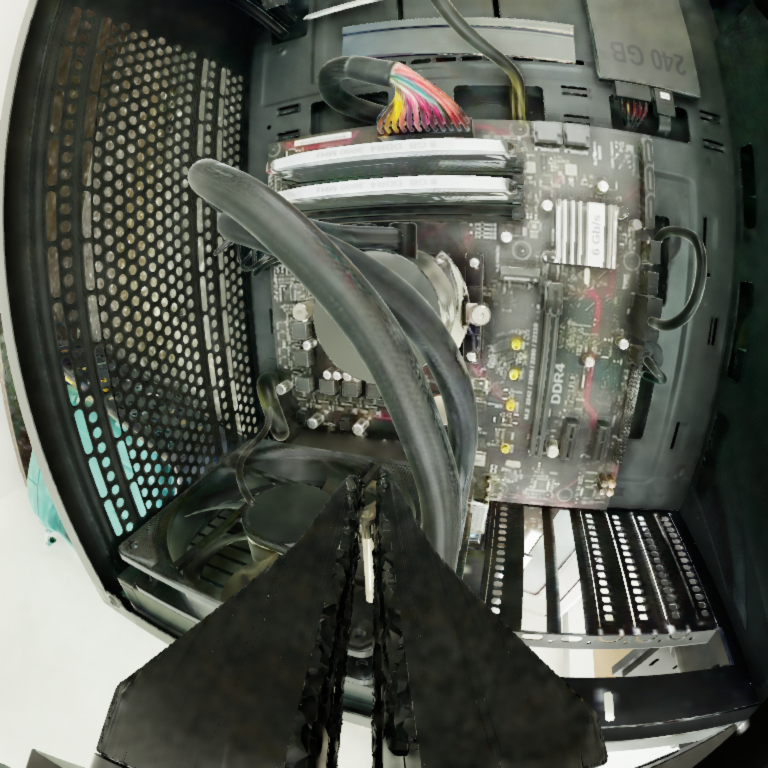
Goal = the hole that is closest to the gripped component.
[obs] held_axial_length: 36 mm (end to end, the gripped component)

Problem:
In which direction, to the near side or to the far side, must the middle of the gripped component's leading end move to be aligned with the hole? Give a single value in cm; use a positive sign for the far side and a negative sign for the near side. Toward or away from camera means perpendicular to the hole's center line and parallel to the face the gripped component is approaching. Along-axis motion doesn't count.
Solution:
-0.71
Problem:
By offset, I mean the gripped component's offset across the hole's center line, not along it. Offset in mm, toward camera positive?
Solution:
-7.1 mm
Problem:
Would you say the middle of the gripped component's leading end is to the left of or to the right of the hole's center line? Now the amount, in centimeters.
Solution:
Right, 0.48 cm
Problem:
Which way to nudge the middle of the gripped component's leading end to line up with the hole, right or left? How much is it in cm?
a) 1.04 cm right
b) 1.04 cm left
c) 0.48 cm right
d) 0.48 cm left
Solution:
d
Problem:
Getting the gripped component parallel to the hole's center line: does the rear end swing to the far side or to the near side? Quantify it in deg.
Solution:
0 degrees
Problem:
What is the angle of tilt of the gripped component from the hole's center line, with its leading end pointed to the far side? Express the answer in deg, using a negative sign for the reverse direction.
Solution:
0
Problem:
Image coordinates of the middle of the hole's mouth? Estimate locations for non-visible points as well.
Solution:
(358, 633)
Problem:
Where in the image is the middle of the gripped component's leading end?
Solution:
(371, 599)
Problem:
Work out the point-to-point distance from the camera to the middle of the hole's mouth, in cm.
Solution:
13.3 cm
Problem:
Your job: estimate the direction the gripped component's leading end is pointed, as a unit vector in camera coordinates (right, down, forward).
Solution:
[0.02, 0.95, 0.32]
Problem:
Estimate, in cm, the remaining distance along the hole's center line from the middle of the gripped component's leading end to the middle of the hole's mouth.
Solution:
0.89 cm
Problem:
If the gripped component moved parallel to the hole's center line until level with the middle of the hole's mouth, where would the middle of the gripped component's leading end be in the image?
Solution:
(372, 615)
